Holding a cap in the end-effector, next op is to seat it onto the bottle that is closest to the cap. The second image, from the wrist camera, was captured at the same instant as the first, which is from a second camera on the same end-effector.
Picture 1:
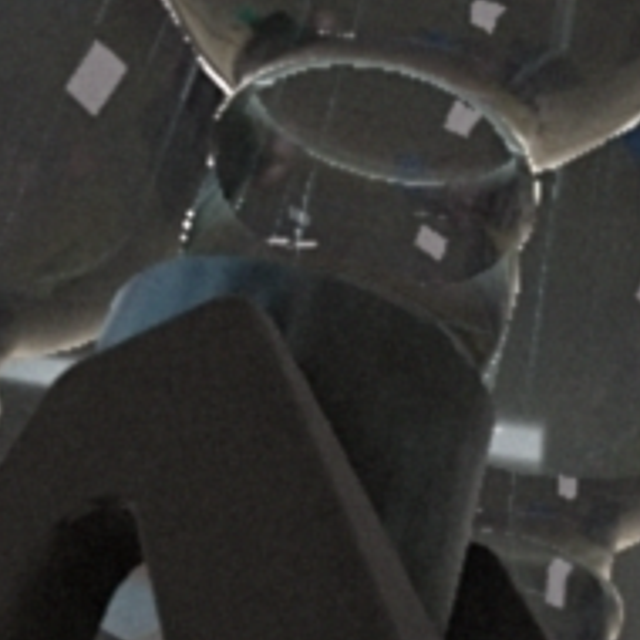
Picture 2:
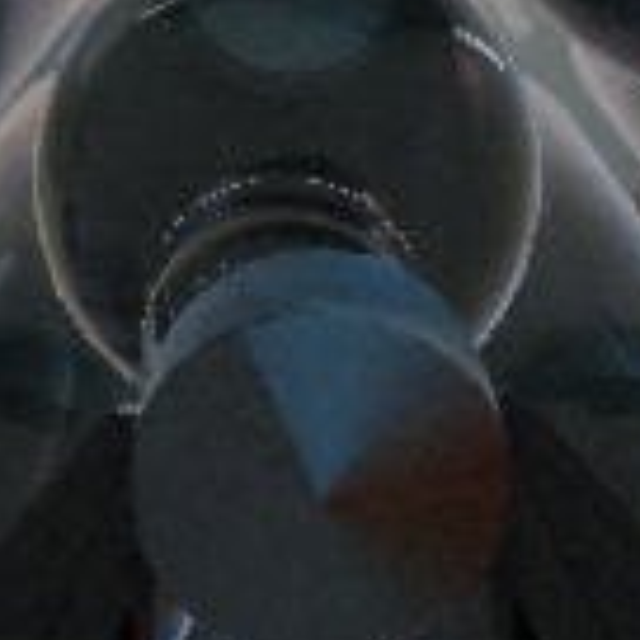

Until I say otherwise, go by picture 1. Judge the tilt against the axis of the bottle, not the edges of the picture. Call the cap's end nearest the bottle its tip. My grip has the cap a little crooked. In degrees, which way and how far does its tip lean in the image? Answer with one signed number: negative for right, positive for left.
-4°
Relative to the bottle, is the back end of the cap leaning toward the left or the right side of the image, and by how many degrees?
Toward the left side, 4 degrees
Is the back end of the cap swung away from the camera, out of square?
Yes
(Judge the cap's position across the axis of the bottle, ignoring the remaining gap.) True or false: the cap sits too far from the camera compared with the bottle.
False
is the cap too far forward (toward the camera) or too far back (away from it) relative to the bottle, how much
too far forward, 2.5 mm
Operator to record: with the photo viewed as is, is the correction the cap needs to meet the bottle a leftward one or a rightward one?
Rightward
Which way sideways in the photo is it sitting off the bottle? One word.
left
